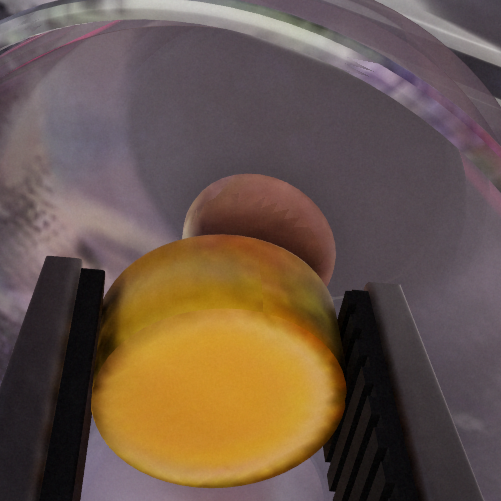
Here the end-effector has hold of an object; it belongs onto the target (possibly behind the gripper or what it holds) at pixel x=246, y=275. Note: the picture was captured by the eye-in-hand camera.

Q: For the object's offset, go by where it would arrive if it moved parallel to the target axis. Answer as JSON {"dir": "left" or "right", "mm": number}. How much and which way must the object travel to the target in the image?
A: {"dir": "right", "mm": 0.8}
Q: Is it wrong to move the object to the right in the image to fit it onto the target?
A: No
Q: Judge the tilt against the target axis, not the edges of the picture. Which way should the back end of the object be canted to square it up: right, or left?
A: It should be canted left.
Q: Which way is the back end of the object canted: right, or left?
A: It's canted right.
